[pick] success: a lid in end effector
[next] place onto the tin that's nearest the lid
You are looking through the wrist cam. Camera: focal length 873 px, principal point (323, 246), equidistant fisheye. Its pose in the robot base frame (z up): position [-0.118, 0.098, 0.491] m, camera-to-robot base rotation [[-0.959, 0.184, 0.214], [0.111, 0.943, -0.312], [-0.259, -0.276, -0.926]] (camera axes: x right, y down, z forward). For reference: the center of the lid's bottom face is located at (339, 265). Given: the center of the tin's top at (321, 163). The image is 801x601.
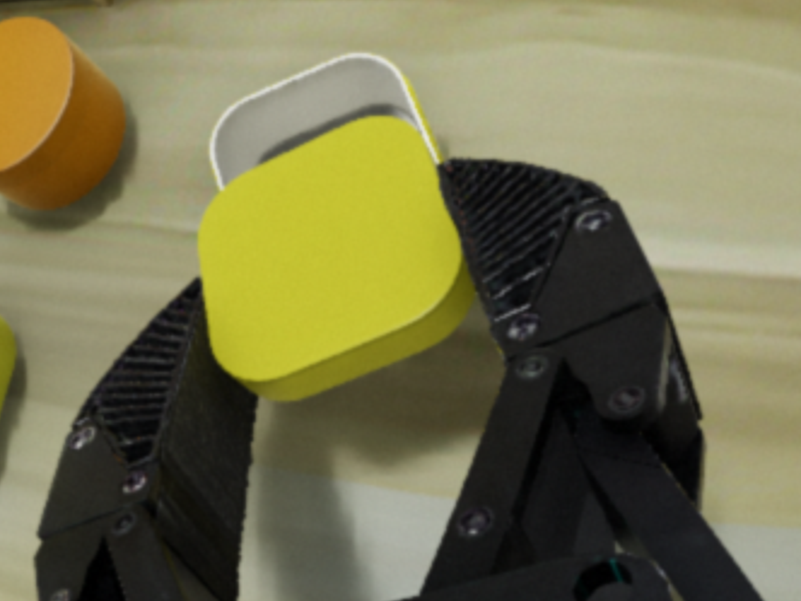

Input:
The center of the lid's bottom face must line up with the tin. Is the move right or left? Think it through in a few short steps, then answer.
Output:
Lower end at (339, 265), tin at (321, 163)
Gap along the axis ≈ 15.1 mm
Pushed straight on, it lands at (355, 282)
Its miss has a component of 32.7 px right
Scale that way ≈ 4.12 px/mm
Offset = 32.7 / 4.12 = 7.9 mm
=> left

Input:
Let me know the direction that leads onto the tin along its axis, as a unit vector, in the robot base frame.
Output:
[0.00, 0.00, -1.00]

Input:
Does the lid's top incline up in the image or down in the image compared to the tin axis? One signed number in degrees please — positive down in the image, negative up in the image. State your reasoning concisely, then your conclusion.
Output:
Lower end at (339, 265)
10 mm back along its center line: (319, 241)
If it were straight, that would be at (327, 253)
The difference has a component of 12.8 px up in the image
At about 4.69 px/mm, that's 12.8 / 4.69 = 2.7 mm
Its top leans asin(2.7 / 10) = 16° that way, so its lower end points down in the image
=> -16

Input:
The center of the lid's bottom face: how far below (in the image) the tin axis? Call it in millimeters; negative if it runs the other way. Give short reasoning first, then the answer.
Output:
Lower end at (339, 265), tin at (321, 163)
Gap along the axis ≈ 15.1 mm
Pushed straight on, it lands at (355, 282)
Its miss has a component of 121.4 px down in the image
Scale that way ≈ 4.02 px/mm
Offset = 121.4 / 4.02 = 30.2 mm
=> 30.2

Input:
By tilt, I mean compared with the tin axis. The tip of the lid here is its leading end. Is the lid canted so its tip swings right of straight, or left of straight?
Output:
Right

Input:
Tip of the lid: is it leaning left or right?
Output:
Right.

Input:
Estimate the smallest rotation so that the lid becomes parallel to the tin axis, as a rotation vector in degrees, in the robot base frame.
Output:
[-17, -9, 0]

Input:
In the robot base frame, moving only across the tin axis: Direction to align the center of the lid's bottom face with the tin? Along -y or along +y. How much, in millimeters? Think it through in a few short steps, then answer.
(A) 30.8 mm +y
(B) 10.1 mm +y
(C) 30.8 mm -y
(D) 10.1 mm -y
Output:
Move right ≈ -7.9 mm, along [-0.99, 0.12, 0.00]
Move down in the image ≈ -30.2 mm, along [0.12, 0.99, 0.00]
y: -7.9 × 0.12 + -30.2 × 0.99 = -30.8 mm
=> C

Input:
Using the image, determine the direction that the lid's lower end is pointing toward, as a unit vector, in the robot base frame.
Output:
[-0.15, 0.29, -0.95]

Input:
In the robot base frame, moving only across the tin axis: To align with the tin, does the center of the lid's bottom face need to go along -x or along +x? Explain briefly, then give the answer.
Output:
Move right ≈ -7.9 mm, along [-0.99, 0.12, 0.00]
Move down in the image ≈ -30.2 mm, along [0.12, 0.99, 0.00]
x: -7.9 × -0.99 + -30.2 × 0.12 = 4.2 mm
=> +x
